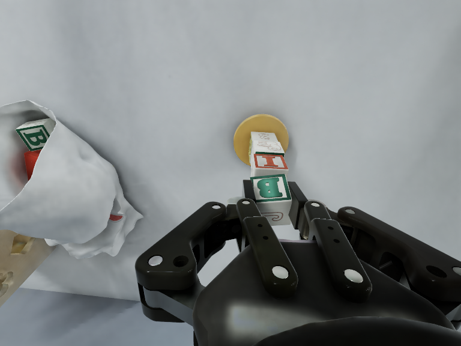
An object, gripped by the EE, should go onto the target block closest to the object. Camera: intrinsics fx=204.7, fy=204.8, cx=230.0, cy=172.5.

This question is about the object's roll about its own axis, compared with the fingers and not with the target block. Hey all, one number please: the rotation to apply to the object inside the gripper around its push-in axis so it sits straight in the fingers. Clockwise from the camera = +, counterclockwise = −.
10°
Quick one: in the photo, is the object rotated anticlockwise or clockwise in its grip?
It's rotated anticlockwise in its grip.
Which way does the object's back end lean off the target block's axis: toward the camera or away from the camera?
Away
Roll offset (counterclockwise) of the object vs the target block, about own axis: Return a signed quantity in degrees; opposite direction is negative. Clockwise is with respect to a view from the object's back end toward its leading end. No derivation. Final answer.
11
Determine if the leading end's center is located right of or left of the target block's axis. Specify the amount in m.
0.0026 m left
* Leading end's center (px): (267, 187)
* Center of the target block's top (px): (269, 183)
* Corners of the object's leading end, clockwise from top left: (249, 176), (285, 173), (284, 197), (252, 200)
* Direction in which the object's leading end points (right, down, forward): [0.03, -0.64, 0.77]
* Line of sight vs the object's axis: 45°
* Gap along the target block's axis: 0.0068 m
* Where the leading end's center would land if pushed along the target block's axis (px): (266, 183)
